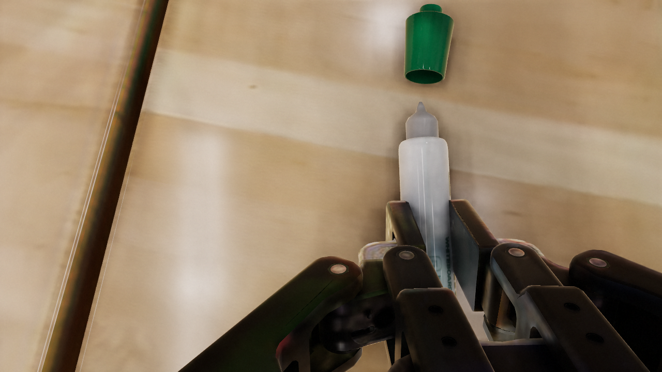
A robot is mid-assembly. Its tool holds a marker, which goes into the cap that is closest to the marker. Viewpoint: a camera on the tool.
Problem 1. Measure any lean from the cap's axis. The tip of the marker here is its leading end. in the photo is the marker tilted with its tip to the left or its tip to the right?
left
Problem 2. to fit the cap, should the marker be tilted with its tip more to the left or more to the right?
right
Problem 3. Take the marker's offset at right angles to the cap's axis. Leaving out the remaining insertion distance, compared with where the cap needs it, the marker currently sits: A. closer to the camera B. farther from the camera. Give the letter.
A
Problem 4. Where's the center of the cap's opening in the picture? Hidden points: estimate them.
(424, 76)
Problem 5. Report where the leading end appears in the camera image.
(420, 102)
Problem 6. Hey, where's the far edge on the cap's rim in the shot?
(423, 83)
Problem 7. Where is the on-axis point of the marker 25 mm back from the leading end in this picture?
(423, 168)
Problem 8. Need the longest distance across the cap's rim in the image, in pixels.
37 px
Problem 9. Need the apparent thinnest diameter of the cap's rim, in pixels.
14 px
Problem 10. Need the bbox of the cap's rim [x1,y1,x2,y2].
[405, 69, 442, 83]
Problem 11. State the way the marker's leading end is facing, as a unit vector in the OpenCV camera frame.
[-0.02, -0.99, 0.15]
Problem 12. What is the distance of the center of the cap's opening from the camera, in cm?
18.3 cm
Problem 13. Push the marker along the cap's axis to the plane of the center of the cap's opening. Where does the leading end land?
(423, 75)
